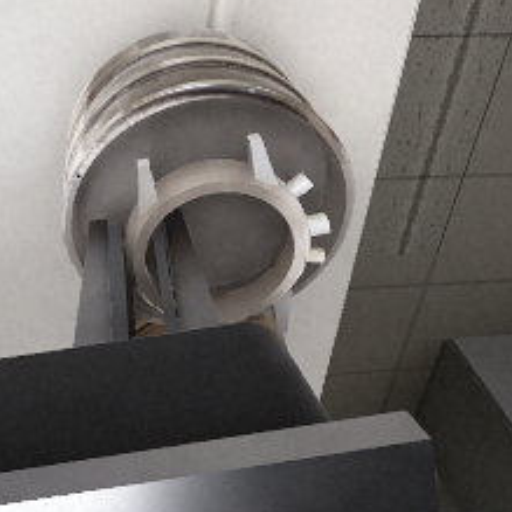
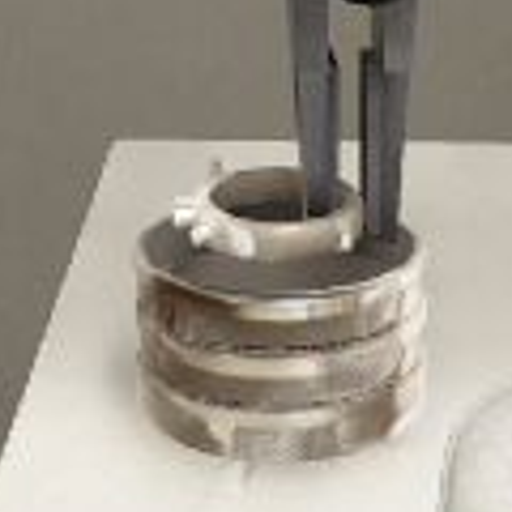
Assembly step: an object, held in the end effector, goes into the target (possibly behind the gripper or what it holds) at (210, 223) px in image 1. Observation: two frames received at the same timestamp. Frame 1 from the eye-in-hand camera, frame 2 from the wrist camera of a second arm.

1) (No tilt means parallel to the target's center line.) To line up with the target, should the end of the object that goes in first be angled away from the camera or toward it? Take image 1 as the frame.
toward
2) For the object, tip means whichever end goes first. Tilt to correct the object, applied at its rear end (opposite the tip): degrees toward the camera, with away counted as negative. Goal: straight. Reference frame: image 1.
-3°
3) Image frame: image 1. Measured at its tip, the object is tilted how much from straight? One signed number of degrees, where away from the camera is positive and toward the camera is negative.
+3°
